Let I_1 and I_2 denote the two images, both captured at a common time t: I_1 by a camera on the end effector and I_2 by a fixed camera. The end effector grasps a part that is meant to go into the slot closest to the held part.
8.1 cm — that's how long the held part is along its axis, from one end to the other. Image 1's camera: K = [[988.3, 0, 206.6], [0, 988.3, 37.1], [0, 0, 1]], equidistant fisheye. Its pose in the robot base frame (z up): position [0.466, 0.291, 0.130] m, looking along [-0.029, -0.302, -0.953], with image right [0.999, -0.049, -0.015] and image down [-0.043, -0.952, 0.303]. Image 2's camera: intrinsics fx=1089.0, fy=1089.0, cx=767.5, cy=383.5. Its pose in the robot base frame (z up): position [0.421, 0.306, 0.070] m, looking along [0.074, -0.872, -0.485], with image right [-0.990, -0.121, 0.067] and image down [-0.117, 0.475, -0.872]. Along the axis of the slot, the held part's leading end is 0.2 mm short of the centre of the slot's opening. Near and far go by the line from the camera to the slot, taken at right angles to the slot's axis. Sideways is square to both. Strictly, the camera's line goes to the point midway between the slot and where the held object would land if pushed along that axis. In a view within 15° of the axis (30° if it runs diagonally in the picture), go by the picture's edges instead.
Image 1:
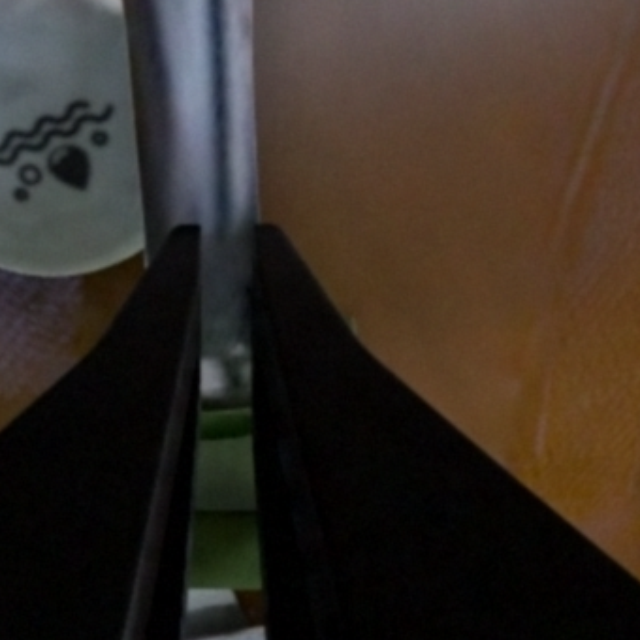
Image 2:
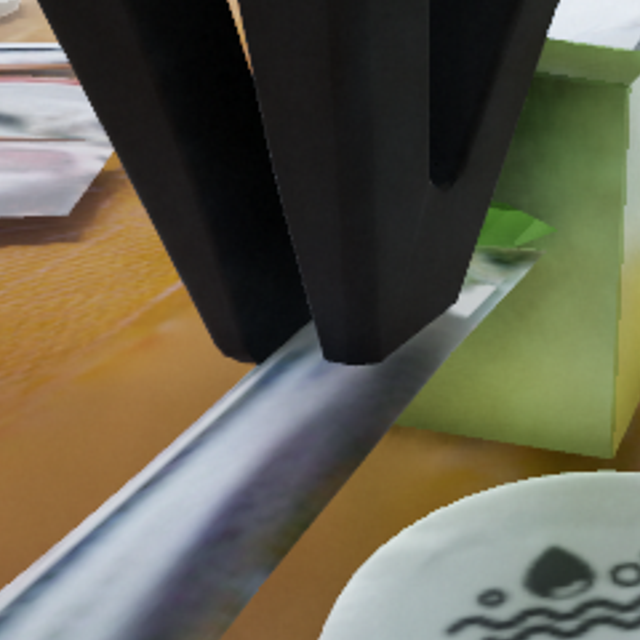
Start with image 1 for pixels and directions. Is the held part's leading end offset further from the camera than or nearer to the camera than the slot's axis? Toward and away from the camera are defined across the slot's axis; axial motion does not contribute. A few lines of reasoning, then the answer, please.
Image 1: leading end at (215,416), slot at (212,427)
Image 2: leading end at (466,242), slot at (468,222)
Let g be the gap along the axis, d the offset away from image 1's camera, and s the offset to the right in image 1
s ≈ 0.4 mm
In image 1 it looks 1.5 mm out along the axis: 0.76 g + 0.64 d = 1.5
In image 2 it looks 1.3 mm across the axis (down is positive): 0.73 d - 0.68 s = 1.3
Solving: g = 0.2 mm, d = 2.2 mm
=> further
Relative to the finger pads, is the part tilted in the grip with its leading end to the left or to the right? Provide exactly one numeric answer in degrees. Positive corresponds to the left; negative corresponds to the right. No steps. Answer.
-3
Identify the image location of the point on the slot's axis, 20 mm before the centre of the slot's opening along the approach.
(205,300)
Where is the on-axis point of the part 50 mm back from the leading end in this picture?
(191,53)
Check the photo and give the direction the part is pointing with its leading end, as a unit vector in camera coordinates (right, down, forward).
[0.05, 0.95, 0.30]
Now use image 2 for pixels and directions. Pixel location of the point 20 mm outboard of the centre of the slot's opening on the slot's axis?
(382,305)
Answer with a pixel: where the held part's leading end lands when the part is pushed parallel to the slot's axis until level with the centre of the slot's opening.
(467,242)
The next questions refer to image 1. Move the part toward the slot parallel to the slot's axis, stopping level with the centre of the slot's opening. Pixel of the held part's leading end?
(215,417)
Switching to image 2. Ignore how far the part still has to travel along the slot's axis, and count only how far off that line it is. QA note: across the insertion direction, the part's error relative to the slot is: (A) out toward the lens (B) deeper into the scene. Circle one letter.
B
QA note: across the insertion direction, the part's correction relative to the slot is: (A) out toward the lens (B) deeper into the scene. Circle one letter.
A
